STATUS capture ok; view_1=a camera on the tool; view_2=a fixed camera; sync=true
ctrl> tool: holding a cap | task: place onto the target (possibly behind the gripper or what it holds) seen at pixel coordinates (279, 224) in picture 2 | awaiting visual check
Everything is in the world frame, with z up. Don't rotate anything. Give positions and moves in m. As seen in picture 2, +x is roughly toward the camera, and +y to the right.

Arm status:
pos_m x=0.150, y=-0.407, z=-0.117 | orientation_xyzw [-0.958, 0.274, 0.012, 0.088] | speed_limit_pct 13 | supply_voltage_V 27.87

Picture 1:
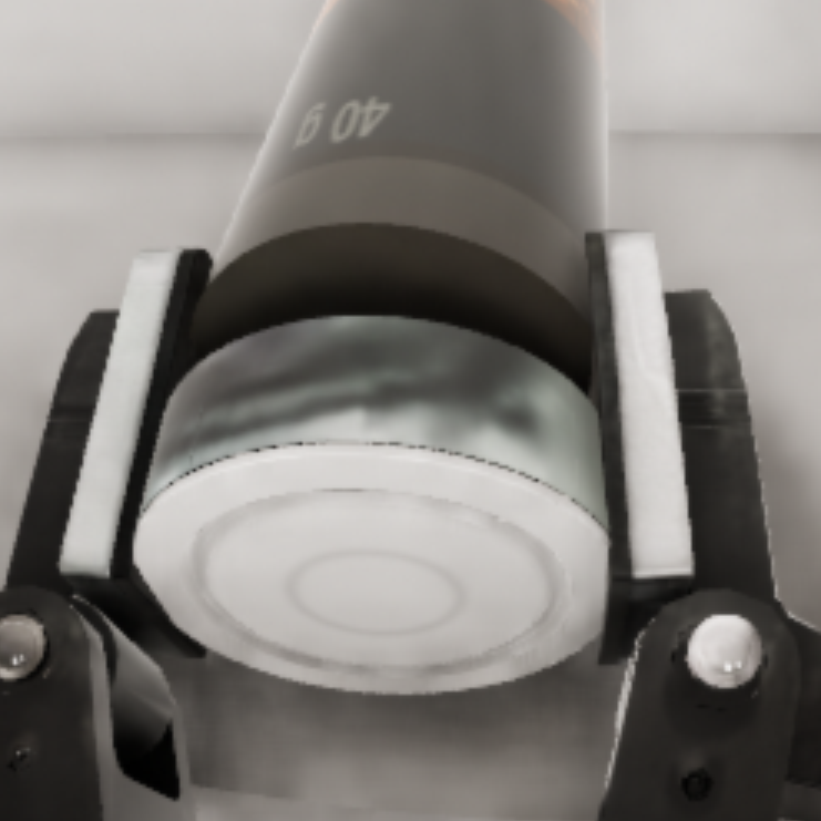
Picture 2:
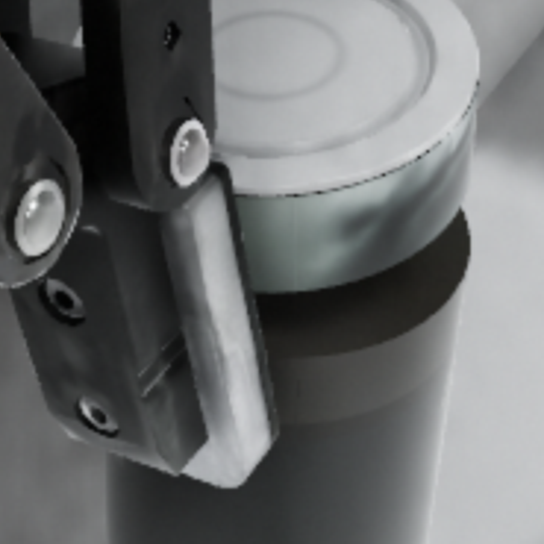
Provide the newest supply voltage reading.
27.87 V

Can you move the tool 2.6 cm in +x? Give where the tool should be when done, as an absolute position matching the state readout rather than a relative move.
x=0.176, y=-0.407, z=-0.117
